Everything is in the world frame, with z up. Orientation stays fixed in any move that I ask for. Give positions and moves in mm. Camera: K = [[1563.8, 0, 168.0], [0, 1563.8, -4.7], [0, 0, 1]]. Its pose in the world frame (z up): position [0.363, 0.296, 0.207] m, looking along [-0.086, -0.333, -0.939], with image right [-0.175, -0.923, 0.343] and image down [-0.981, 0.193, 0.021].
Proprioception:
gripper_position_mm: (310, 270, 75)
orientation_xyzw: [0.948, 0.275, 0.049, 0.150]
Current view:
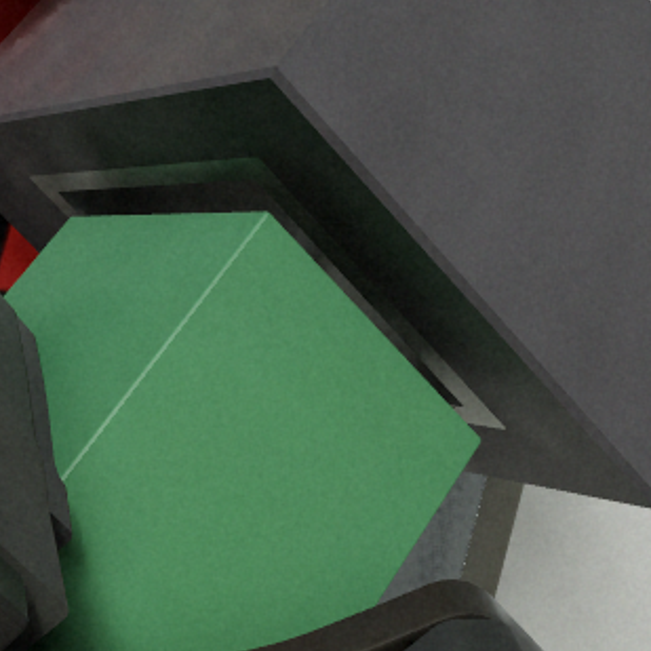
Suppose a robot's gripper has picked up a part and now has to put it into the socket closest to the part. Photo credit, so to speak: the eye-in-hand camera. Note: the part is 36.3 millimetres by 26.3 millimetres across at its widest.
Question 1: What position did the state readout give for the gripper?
(310, 270, 75)

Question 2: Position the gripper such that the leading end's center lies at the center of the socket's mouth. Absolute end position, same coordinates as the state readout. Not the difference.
(310, 268, 68)
